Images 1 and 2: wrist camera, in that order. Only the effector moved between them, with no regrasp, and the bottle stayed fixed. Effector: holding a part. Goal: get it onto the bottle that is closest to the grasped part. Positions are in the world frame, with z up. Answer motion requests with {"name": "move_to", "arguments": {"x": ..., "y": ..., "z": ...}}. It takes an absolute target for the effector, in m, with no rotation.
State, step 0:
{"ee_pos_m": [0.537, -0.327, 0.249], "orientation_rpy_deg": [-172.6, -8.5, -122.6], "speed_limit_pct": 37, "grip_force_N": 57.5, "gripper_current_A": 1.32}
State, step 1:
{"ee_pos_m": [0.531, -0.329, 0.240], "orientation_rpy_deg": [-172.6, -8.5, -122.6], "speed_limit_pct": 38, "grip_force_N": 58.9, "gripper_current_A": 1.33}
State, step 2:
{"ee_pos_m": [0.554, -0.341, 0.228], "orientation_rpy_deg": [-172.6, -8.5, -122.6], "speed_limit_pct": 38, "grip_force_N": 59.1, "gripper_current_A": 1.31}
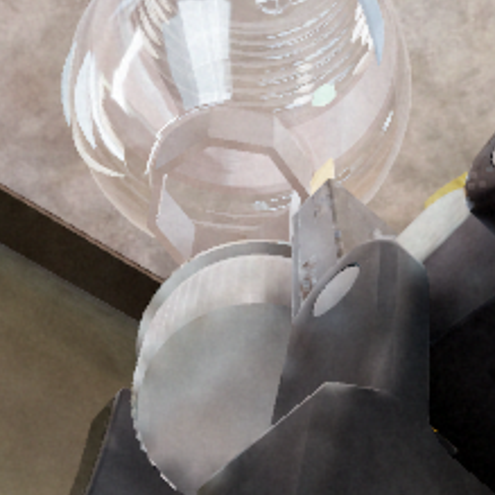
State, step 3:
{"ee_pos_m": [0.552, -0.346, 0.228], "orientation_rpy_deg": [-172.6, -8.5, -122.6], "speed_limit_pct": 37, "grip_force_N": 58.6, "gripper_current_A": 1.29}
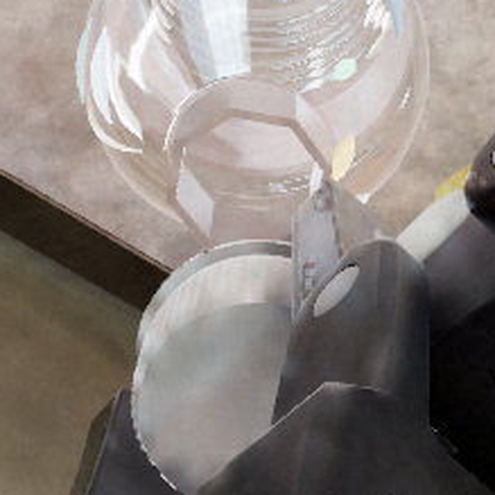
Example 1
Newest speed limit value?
37%
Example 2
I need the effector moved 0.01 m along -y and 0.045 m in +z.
{"name": "move_to", "arguments": {"x": 0.552, "y": -0.356, "z": 0.273}}
